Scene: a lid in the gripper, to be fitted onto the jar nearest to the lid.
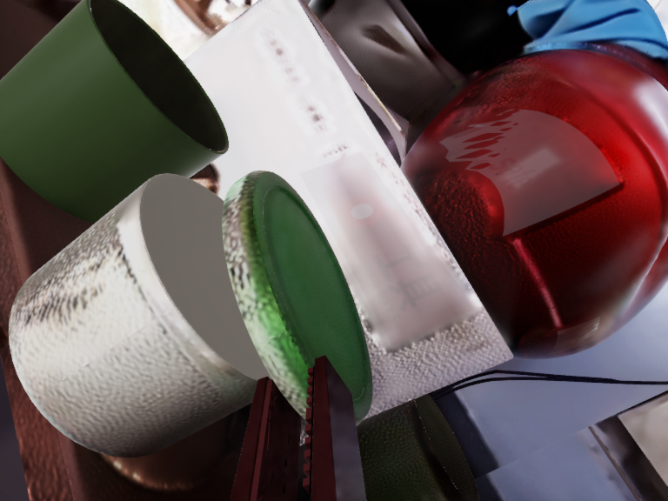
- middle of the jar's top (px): [235, 273]
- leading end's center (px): [296, 298]
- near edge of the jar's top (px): [171, 302]
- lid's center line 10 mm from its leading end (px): [316, 290]
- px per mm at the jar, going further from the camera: 0.9
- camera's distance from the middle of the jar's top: 20.8 cm
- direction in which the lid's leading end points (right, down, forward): [-0.90, 0.38, 0.21]
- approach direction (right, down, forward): [-0.83, 0.52, 0.21]
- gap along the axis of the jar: 18.0 mm
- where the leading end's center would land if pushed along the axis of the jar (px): [266, 317]
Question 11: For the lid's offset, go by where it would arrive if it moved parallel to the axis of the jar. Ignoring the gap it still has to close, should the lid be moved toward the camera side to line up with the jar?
Yes
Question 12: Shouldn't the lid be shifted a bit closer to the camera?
Yes
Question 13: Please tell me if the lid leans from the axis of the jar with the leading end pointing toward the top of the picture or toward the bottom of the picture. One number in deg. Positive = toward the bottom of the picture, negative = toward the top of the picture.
-9
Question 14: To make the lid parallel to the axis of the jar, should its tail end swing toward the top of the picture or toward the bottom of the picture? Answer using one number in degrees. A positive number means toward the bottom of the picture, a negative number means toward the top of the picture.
-9
